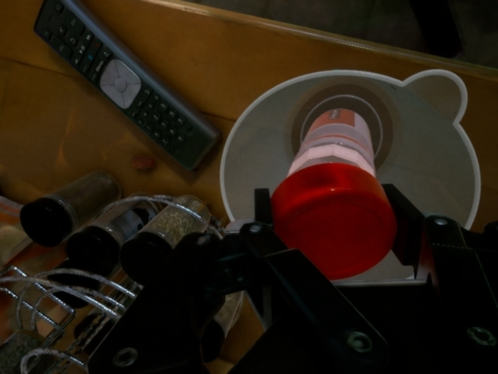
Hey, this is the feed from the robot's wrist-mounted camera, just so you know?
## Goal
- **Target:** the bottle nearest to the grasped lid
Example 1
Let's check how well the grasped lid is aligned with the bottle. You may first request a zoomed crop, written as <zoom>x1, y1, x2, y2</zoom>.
<zoom>210, 90, 410, 290</zoom>
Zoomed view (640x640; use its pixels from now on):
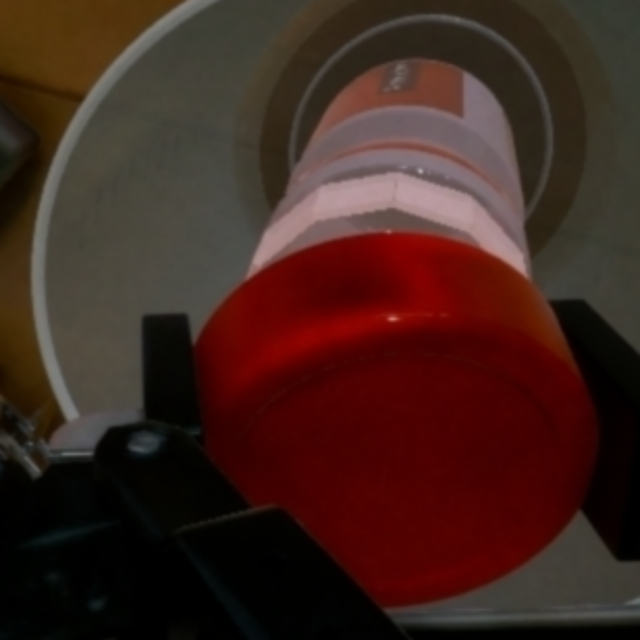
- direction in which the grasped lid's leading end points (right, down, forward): [0.03, -0.58, 0.81]
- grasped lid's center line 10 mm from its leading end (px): x=381, y=433

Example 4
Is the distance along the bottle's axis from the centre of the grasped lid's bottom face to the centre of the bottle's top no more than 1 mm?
no
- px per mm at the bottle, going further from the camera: 5.7

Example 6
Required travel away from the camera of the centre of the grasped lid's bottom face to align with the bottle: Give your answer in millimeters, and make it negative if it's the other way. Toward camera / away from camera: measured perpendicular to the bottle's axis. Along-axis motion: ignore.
0
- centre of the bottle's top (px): x=379, y=345

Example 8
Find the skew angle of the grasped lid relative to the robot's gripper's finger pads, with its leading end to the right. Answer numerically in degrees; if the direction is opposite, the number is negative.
2
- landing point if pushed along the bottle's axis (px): x=376, y=344
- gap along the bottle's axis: 16 mm

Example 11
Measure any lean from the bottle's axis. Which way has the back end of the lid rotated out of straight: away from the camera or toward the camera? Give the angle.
Away from the camera, 13°

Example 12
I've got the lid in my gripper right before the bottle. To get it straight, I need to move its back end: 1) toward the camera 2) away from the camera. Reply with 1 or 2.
1
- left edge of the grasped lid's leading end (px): x=183, y=388
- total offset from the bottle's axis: 0 mm
